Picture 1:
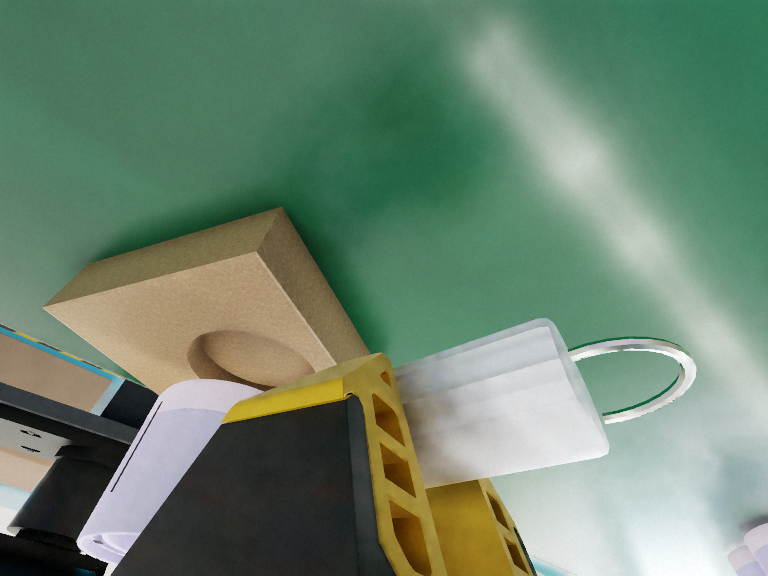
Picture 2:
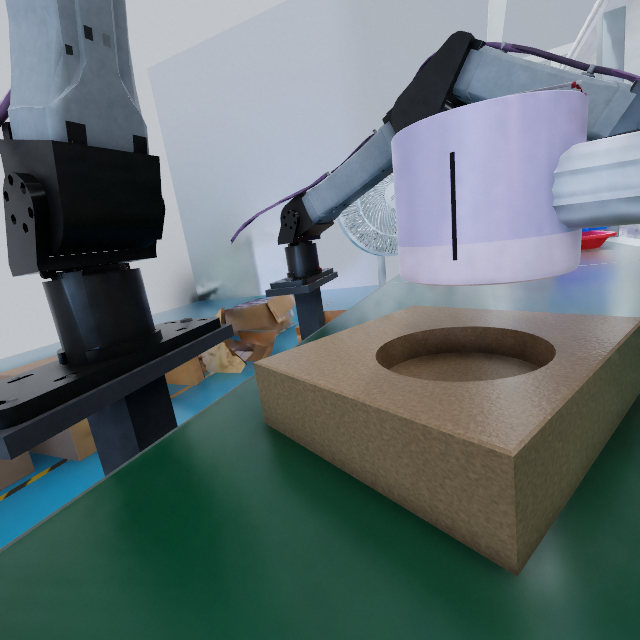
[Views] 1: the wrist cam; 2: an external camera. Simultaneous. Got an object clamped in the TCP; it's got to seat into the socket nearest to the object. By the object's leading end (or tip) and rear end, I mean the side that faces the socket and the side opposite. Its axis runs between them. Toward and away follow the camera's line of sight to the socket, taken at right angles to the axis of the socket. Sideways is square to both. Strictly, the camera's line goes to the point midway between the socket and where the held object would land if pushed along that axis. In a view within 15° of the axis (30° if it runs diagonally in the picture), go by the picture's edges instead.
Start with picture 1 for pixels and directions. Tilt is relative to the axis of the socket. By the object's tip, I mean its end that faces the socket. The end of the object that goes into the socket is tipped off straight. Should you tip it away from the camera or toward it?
toward
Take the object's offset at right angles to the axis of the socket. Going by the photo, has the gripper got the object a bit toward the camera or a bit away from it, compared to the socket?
A bit toward the camera, 11.2 mm.
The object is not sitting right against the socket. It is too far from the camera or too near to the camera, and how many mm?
Too near to the camera, by 11.2 mm.
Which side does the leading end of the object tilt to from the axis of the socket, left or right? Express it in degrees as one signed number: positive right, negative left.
-1
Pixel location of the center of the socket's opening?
(253, 373)
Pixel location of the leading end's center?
(233, 418)
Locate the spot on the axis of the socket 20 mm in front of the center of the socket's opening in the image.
(239, 407)
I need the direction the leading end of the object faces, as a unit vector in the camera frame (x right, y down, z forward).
[0.06, -0.67, 0.74]
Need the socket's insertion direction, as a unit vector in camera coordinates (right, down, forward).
[0.10, -0.68, 0.73]
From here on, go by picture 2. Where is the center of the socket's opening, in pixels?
(457, 348)
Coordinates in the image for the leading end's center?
(481, 272)
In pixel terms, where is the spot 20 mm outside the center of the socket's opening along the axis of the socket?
(454, 302)
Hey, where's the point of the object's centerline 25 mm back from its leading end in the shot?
(480, 207)
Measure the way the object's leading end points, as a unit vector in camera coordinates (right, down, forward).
[0.12, 0.96, 0.24]
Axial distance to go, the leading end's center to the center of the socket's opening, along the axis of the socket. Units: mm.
30.8 mm
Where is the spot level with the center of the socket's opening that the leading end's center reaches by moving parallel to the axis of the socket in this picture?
(484, 345)
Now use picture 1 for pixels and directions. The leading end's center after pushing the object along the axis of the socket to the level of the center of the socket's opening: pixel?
(257, 362)
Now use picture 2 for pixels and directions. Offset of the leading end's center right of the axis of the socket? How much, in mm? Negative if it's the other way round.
10.6
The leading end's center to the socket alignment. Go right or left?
left
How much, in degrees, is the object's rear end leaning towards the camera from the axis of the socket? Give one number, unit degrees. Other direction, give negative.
1
